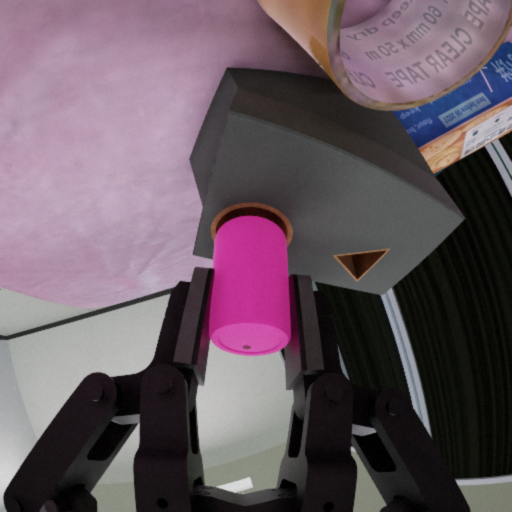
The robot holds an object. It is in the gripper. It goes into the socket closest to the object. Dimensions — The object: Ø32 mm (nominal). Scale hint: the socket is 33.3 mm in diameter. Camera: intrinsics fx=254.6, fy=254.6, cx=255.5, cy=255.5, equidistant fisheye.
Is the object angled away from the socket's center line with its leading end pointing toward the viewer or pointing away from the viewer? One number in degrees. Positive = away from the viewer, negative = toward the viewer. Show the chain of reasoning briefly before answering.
If it were straight, the object would be seen about 47° from end-on
It's seen about 43° from end-on
Its back end leans 47 - 43 = 4° toward the viewer, so its leading end points away from the viewer
=> 4

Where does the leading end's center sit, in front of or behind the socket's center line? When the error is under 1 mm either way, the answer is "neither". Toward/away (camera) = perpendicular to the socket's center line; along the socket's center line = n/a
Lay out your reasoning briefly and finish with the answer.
Leading end at (250, 244), socket at (251, 234)
Gap along the axis ≈ 6.0 mm
Pushed straight in, it lands at (251, 234)
Its miss has a component of 0.0 px away from the viewer
Scale that way ≈ 1.52 px/mm
Offset = 0.0 / 1.52 = 0.0 mm
=> neither

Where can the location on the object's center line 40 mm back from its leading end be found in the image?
(247, 323)

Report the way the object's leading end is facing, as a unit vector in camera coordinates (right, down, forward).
[0.01, -0.71, 0.70]

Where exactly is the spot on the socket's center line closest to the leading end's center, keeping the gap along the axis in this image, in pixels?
(251, 244)

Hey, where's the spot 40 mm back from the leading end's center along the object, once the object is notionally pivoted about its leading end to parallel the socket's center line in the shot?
(246, 327)

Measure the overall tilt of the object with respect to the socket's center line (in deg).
5°
